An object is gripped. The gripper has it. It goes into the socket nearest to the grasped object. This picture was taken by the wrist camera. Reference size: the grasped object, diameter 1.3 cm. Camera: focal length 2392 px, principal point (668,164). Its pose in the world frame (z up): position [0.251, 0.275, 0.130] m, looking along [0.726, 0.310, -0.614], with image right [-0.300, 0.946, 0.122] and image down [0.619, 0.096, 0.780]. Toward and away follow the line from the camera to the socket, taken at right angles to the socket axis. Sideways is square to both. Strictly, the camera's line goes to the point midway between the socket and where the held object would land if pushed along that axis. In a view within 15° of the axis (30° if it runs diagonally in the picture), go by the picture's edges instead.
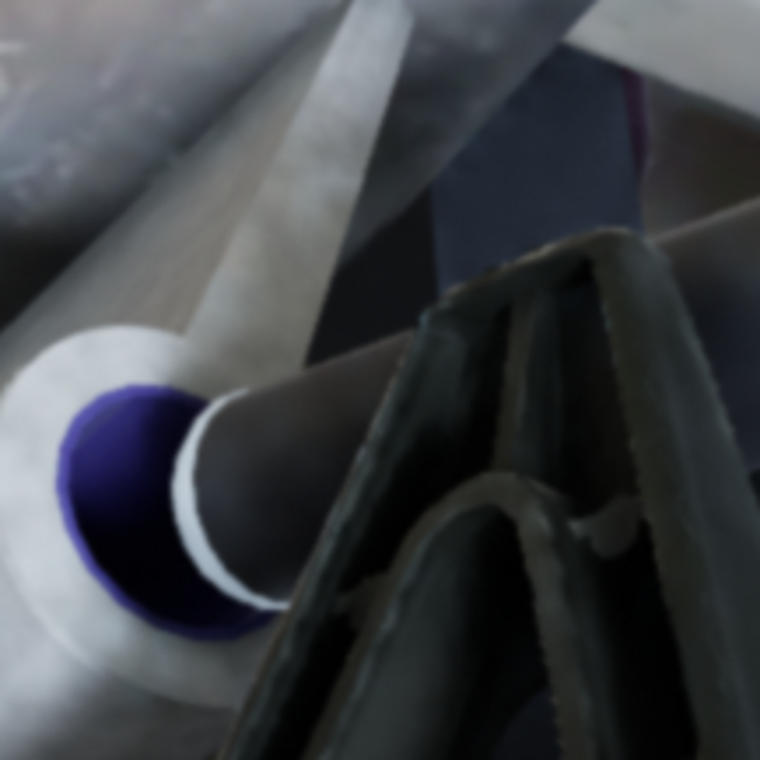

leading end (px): (239,508)
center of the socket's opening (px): (182,509)
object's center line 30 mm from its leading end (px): (613,382)
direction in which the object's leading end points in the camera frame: [-0.75, 0.30, 0.58]
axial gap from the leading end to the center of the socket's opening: 4.4 mm
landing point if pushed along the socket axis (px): (199,541)
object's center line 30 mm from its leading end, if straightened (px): (556,251)
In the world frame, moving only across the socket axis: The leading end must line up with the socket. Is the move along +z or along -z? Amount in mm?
-z, 1.9 mm
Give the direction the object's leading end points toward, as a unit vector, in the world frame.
[0.84, -0.50, -0.21]
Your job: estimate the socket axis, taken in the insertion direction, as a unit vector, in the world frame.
[0.92, -0.40, 0.00]
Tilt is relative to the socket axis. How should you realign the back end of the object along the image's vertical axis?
Tilt it up
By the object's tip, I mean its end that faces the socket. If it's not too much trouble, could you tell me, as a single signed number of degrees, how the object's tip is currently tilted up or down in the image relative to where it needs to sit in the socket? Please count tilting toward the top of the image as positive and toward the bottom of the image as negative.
+13.8°
